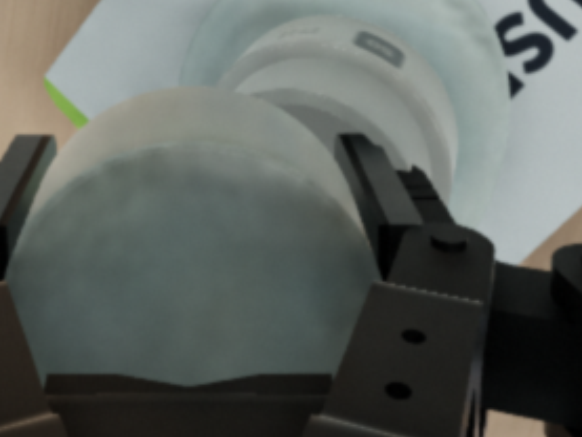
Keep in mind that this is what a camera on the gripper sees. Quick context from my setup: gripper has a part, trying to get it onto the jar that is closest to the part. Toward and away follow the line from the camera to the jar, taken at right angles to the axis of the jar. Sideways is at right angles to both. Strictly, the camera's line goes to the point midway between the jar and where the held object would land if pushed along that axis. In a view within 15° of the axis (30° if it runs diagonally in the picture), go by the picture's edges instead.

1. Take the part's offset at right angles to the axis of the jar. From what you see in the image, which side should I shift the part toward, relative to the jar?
The right

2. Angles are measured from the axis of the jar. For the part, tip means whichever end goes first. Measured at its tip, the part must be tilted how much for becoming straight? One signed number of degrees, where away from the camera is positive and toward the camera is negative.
-10°

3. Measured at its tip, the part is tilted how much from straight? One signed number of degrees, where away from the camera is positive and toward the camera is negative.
+10°

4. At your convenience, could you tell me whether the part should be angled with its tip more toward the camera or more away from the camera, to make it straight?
Toward

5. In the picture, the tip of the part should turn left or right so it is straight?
right
